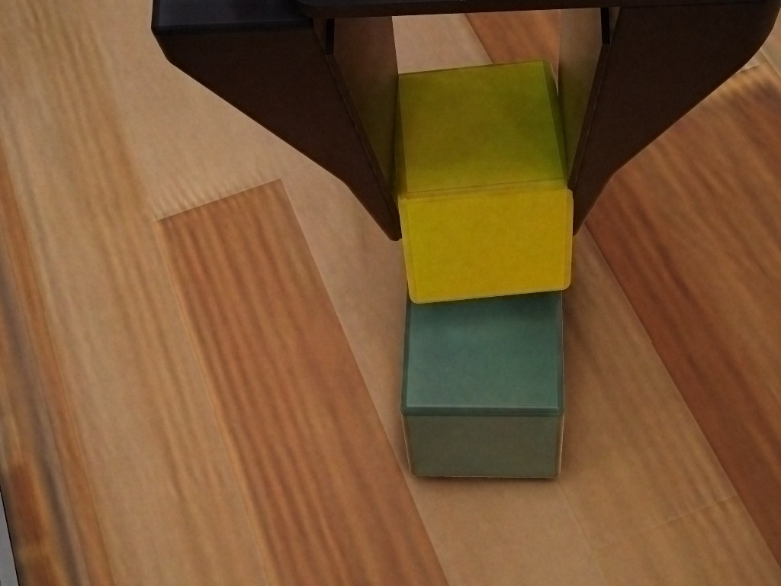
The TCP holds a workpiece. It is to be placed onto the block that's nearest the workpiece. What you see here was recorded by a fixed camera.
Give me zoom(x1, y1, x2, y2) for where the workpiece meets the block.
zoom(210, 100, 650, 540)
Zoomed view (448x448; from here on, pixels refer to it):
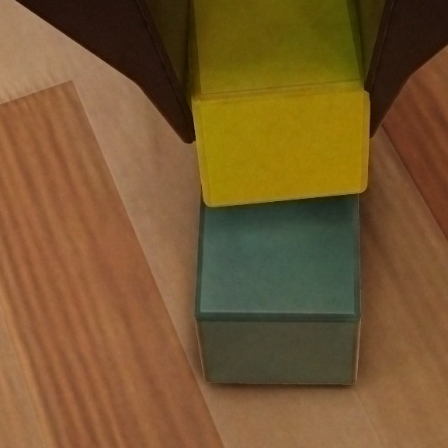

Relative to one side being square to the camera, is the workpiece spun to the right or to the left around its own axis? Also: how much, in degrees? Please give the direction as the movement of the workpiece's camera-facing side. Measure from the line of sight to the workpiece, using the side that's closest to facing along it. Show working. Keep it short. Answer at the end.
Across its leading end, its midline runs from [199, 145] to [356, 130]
Square to the camera, that would run from [199, 141] to [357, 133]
So it's rolled about 4° to the right
Answer: 4 degrees right

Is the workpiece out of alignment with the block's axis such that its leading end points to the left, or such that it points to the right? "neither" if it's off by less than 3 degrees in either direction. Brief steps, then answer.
Leading end at [277, 137]
20 mm back along its center line: [274, 62]
If it were straight, that would be at [274, 68]
The difference has a component of 0.4 px to the left
At about 5.93 px/mm, that's 0.4 / 5.93 = 0.1 mm
Its top leans asin(0.1 / 20) = 0° that way
Answer: neither

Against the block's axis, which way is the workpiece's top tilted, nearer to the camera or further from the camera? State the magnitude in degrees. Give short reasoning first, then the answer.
Leading end at [277, 137]
20 mm back along its center line: [274, 62]
If it were straight, that would be at [274, 68]
The difference has a component of 6.5 px further from the camera
At about 4.63 px/mm, that's 6.5 / 4.63 = 1.4 mm
Its top leans asin(1.4 / 20) = 4° that way, so its leading end points nearer to the camera
Answer: 4 degrees further

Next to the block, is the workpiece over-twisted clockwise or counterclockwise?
counterclockwise

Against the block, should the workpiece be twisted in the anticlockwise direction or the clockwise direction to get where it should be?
clockwise

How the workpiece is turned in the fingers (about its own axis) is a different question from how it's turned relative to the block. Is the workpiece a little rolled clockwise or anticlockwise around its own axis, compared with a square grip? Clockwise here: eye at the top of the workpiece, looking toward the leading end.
anticlockwise

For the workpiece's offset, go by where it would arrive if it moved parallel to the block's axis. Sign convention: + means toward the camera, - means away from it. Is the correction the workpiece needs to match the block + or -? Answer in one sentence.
The correction is -.

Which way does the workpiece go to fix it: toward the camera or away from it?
Away from the camera, 1.6 mm.

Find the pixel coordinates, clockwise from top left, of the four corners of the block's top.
[206, 53], [355, 51], [362, 318], [192, 317]

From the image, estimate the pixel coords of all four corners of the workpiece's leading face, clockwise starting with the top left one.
[194, 84], [345, 69], [368, 195], [204, 211]

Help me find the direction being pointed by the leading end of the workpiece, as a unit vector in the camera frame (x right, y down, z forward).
[0.09, 0.60, 0.79]

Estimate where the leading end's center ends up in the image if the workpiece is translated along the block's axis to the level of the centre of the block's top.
[279, 183]
